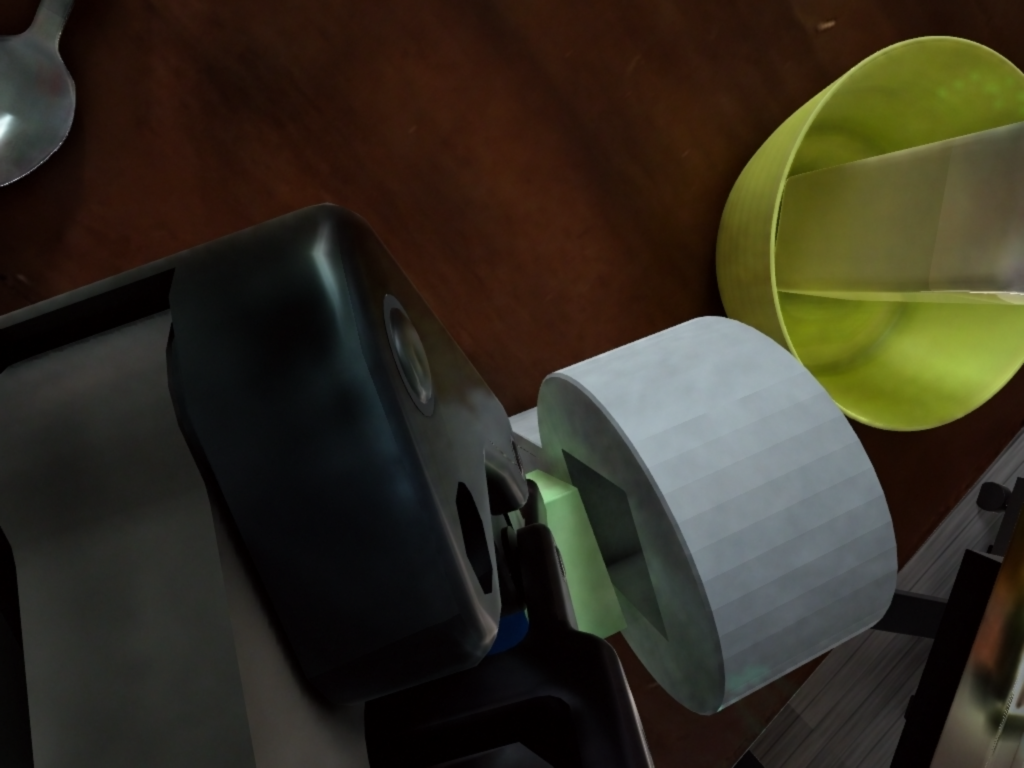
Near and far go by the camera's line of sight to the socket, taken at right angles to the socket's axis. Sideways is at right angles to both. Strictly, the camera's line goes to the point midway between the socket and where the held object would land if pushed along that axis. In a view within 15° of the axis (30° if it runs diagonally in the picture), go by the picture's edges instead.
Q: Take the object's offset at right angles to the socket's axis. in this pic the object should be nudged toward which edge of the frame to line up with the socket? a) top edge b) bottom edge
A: b

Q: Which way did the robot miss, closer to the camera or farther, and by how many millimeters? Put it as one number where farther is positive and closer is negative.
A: +15.7 mm

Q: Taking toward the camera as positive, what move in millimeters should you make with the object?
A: 15.7 mm

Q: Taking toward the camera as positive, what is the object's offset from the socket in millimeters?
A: -15.7 mm
